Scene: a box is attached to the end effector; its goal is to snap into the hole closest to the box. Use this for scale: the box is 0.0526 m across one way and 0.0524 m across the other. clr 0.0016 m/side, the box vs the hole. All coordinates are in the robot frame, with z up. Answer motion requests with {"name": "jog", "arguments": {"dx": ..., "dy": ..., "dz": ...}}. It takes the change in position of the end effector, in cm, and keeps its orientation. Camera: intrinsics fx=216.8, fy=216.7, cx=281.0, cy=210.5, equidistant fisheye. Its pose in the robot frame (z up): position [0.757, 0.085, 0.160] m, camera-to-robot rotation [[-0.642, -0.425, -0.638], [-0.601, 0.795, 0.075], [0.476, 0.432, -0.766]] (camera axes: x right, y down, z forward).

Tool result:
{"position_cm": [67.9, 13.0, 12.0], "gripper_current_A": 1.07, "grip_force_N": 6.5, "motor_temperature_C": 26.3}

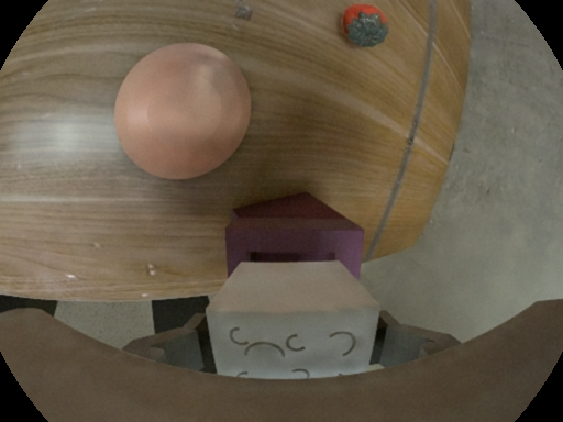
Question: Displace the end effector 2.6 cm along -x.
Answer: {"name": "jog", "arguments": {"dx": -2.6, "dy": 0.0, "dz": 0.0}}
